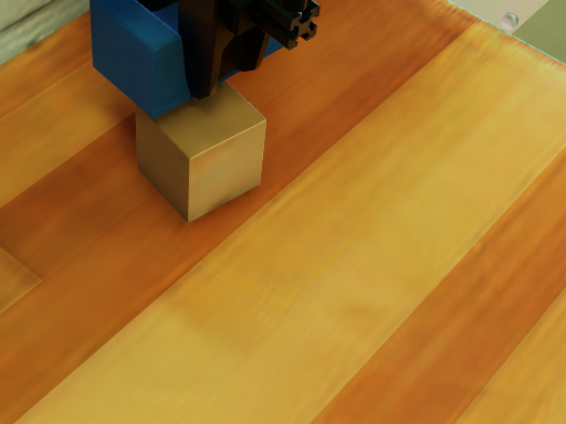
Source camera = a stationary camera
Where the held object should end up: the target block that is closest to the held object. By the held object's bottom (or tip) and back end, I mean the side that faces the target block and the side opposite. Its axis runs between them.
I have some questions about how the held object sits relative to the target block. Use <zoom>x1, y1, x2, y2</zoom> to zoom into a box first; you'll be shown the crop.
<zoom>60, 0, 350, 290</zoom>
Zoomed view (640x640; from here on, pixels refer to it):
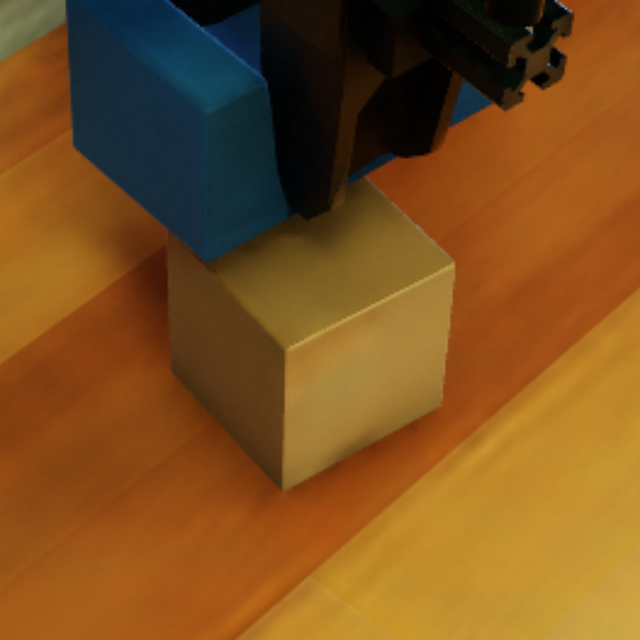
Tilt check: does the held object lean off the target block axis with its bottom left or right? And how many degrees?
Left, 1°
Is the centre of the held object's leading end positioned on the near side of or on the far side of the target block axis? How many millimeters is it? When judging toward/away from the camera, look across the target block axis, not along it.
Far side, 22.4 mm
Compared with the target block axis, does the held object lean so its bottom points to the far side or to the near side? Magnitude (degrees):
0°
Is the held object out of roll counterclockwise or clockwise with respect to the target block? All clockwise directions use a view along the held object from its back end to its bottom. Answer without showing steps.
Counterclockwise
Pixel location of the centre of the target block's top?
(310, 243)
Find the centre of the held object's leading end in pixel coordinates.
(302, 119)
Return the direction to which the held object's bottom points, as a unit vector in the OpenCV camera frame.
[-0.10, 0.65, 0.76]
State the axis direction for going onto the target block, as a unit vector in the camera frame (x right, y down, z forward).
[-0.08, 0.64, 0.76]
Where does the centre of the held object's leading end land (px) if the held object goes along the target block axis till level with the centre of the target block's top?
(301, 133)
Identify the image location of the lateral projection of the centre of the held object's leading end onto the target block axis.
(311, 228)
